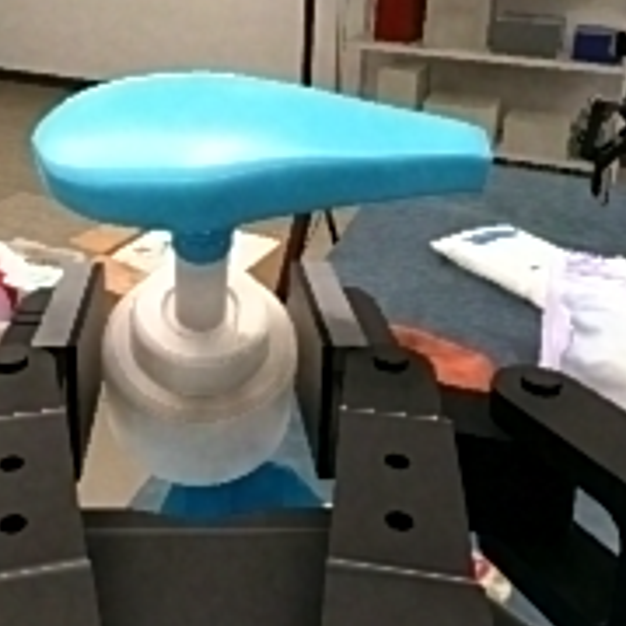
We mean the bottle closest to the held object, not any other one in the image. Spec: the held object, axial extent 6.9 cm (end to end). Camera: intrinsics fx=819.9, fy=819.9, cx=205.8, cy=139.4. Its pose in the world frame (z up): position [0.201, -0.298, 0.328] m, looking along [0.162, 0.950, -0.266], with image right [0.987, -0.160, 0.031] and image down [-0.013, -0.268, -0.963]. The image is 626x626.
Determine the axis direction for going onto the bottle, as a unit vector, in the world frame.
[0.00, 0.00, -1.00]
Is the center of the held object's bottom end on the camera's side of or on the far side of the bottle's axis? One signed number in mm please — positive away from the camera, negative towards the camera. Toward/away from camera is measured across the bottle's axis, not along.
13.3
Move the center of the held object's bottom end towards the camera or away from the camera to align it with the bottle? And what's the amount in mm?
13.3 mm towards
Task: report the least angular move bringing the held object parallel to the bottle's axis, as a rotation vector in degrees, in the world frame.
[-24, 4, 0]
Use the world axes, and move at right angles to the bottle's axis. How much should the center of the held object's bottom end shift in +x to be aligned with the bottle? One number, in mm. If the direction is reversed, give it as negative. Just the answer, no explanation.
6.2
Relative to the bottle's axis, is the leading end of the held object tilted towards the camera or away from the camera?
away
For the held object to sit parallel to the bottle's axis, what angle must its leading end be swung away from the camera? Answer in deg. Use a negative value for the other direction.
-24
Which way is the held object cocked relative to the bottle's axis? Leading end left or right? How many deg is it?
0°
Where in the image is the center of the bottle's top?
[243, 506]
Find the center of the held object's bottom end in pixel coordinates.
[198, 397]
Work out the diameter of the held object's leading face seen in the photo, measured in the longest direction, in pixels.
185
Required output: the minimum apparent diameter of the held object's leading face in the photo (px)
162
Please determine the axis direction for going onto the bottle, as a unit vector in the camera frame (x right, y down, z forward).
[-0.03, 0.96, 0.27]
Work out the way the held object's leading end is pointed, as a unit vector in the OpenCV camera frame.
[-0.02, 0.77, 0.64]
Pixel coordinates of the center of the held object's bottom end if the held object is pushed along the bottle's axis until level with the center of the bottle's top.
[196, 456]
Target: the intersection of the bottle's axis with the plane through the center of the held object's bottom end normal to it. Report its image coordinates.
[246, 442]
